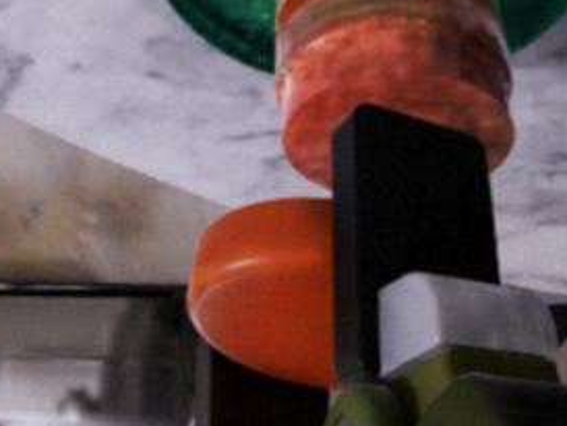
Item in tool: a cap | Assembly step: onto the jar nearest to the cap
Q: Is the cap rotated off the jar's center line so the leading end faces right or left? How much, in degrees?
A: Right, 7°
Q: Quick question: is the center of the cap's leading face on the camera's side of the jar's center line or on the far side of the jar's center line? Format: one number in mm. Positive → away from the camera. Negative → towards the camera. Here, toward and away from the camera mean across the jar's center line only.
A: -3.4
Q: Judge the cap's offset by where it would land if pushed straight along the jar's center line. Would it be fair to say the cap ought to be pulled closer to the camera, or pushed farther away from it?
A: pushed
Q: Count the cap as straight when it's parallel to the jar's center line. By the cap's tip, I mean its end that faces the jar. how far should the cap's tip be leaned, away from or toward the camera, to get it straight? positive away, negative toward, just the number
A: -5°
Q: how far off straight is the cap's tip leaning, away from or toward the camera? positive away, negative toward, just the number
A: +5°
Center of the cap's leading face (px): (336, 277)
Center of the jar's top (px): (399, 144)
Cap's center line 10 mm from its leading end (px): (328, 336)
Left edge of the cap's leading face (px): (198, 264)
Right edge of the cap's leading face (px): (479, 288)
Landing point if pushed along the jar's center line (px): (335, 135)
